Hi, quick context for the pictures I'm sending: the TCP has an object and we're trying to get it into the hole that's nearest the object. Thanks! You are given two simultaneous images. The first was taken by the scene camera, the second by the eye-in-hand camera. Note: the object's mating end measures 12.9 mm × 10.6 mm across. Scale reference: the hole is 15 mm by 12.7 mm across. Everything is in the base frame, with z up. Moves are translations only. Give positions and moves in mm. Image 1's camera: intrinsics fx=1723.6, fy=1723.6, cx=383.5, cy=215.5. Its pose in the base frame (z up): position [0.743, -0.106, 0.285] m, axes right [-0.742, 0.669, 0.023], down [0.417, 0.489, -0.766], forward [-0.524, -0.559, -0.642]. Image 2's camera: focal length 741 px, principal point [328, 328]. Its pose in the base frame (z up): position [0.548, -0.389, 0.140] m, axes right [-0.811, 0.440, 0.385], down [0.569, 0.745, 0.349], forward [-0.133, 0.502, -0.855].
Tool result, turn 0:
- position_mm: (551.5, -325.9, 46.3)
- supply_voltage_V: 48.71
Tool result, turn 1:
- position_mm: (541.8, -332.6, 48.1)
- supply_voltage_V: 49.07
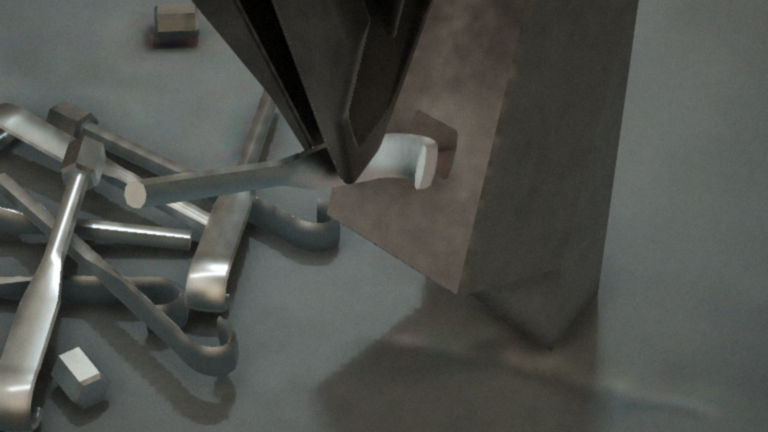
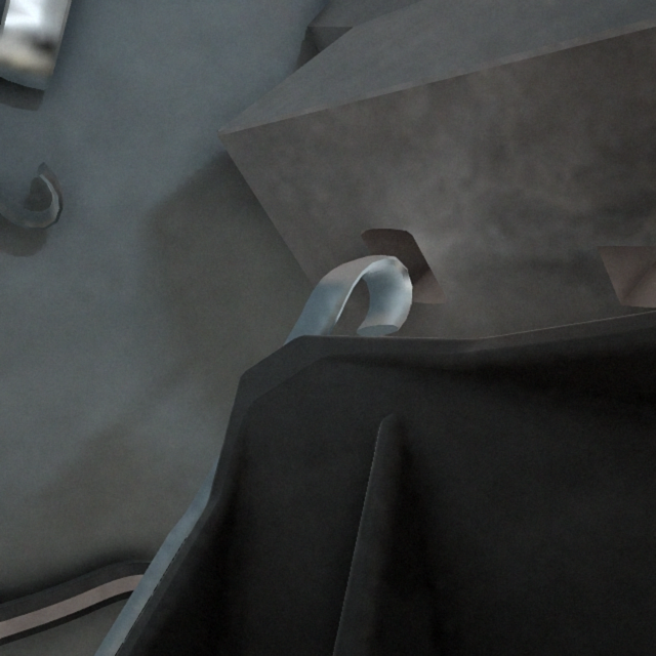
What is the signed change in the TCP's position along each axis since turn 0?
(-9.7, -6.7, 1.8)

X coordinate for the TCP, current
541.8

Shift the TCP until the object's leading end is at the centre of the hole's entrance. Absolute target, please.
(540.0, -332.4, 51.5)
